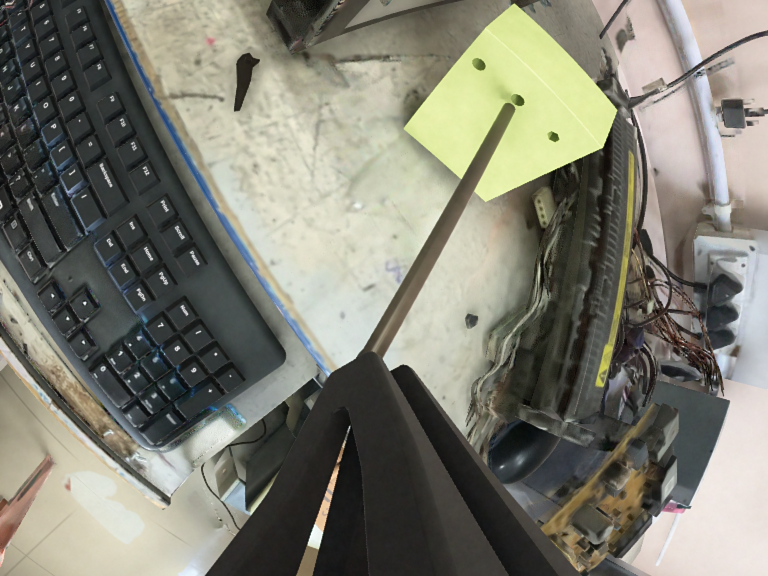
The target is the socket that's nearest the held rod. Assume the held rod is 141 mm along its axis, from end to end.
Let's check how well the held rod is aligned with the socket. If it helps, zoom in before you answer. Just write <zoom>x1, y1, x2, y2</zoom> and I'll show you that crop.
<zoom>440, 70, 540, 170</zoom>
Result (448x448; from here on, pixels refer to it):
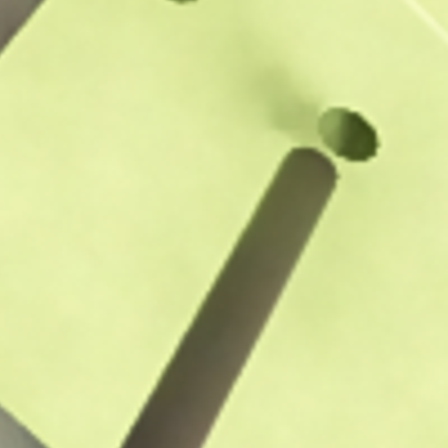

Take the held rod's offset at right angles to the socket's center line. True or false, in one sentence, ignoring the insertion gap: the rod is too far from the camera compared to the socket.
True, it is too far from the camera.

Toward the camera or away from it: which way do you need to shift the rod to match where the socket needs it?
Toward

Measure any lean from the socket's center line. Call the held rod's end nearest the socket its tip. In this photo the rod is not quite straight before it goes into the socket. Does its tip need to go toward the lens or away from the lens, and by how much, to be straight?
Toward the lens, 8°

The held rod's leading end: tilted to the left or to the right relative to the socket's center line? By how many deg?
5° left

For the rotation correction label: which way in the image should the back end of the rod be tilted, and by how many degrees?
Left, 5°
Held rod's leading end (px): (310, 172)
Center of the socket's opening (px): (348, 135)
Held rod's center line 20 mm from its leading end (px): (247, 289)
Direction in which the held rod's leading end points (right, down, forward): [0.48, -0.80, 0.35]
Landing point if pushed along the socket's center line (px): (332, 142)
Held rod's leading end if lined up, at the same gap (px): (326, 165)
